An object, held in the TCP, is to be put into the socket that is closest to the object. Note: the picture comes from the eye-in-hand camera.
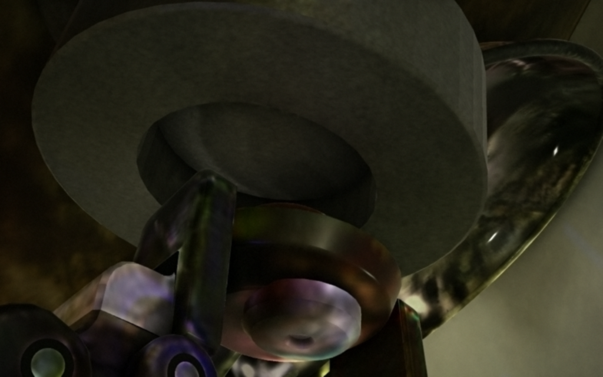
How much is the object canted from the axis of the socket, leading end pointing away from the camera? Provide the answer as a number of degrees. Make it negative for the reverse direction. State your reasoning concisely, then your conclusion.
If it were straight, the object would be seen about 59° from end-on
It's seen about 55° from end-on
Its back end leans 59 - 55 = 4° nearer to the camera, so its leading end points further from the camera
Final answer: 4
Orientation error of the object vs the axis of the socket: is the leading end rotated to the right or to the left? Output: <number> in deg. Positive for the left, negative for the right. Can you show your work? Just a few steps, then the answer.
Leading end at (287, 234)
20 mm back along its center line: (277, 316)
If it were straight, that would be at (272, 319)
The difference has a component of 4.9 px to the right
At about 5.07 px/mm, that's 4.9 / 5.07 = 1.0 mm
Its back end leans asin(1.0 / 20) = 3° that way, so its leading end points to the left
Final answer: 3
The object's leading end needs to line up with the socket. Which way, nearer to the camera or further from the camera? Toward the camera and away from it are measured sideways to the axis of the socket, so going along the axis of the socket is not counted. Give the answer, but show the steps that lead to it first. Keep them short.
Leading end at (287, 234), socket at (255, 186)
Gap along the axis ≈ 7.7 mm
Pushed straight in, it lands at (293, 204)
Its miss has a component of 10.3 px further from the camera
Scale that way ≈ 2.58 px/mm
Offset = 10.3 / 2.58 = 4.0 mm
Final answer: nearer
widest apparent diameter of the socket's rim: 244 px
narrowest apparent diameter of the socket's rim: 140 px
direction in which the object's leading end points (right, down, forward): [0.09, -0.77, 0.63]
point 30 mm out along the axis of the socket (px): (226, 312)
